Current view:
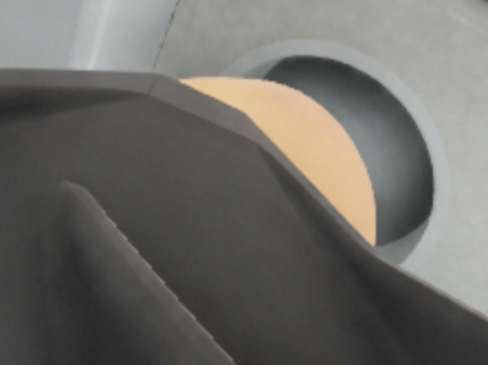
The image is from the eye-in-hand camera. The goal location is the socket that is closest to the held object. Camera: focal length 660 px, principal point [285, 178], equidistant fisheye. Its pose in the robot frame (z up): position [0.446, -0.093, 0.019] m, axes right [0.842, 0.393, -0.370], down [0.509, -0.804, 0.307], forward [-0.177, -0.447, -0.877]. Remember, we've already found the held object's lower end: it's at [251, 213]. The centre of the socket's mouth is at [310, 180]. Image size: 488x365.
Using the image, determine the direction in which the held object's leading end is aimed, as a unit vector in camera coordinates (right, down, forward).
[0.43, -0.11, 0.89]
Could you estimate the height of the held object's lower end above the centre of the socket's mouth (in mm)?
12.6 mm
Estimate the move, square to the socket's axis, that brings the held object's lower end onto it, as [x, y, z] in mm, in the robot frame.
[3.2, 3.0, 0.0]
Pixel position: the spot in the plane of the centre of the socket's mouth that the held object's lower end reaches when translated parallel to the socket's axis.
[284, 185]
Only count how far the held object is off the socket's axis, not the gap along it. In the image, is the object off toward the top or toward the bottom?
Bottom
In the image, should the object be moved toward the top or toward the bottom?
Top
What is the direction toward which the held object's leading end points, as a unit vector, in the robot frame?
[0.15, -0.14, -0.98]
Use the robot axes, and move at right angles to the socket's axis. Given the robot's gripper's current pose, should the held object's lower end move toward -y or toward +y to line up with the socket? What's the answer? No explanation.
+y
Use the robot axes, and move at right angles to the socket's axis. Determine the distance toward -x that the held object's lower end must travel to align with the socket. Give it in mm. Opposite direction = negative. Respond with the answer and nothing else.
-3.2
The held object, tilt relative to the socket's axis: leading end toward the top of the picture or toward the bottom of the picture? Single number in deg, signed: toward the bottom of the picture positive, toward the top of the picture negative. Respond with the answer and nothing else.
11
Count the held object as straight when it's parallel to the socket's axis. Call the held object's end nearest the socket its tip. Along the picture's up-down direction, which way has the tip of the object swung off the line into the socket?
Downward
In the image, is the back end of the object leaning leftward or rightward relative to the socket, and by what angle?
Leftward, 4°
